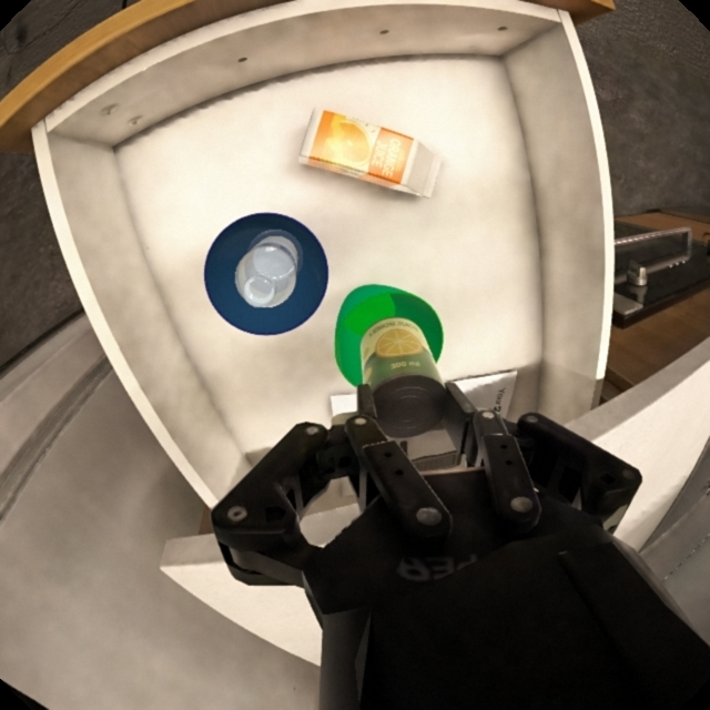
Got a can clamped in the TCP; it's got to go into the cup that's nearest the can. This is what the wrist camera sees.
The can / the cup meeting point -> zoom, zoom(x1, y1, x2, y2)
zoom(300, 250, 500, 450)
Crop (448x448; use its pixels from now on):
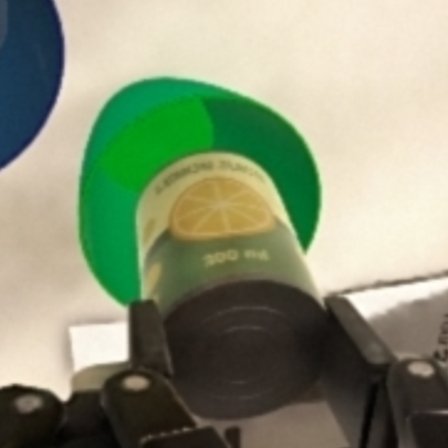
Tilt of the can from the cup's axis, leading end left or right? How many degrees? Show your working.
Leading end at (208, 213)
50 mm back along its center line: (234, 322)
If it were straight, that would be at (262, 298)
The difference has a component of 24.5 px left
At about 4.03 px/mm, that's 24.5 / 4.03 = 6.1 mm
Its tail end leans asin(6.1 / 50) = 7° that way, so its leading end points right
Final answer: 7 degrees right
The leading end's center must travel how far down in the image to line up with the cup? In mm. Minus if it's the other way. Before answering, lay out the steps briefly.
Leading end at (208, 213), cup at (205, 217)
Gap along the axis ≈ 8.9 mm
Pushed straight in, it lands at (200, 201)
Its miss has a component of 15.7 px up in the image
Scale that way ≈ 3.01 px/mm
Offset = 15.7 / 3.01 = 5.2 mm
Final answer: 5.2
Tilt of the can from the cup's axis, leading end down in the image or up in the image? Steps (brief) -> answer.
Leading end at (208, 213)
50 mm back along its center line: (234, 322)
If it were straight, that would be at (262, 298)
The difference has a component of 23.4 px down in the image
At about 3.64 px/mm, that's 23.4 / 3.64 = 6.4 mm
Its tail end leans asin(6.4 / 50) = 7° that way, so its leading end points up in the image
Final answer: Up
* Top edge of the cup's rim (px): (210, 98)
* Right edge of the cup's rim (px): (317, 210)
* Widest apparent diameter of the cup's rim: 241 px
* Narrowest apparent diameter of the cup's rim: 213 px
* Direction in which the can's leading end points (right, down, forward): [-0.03, -0.54, 0.84]
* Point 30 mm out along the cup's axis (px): (232, 261)
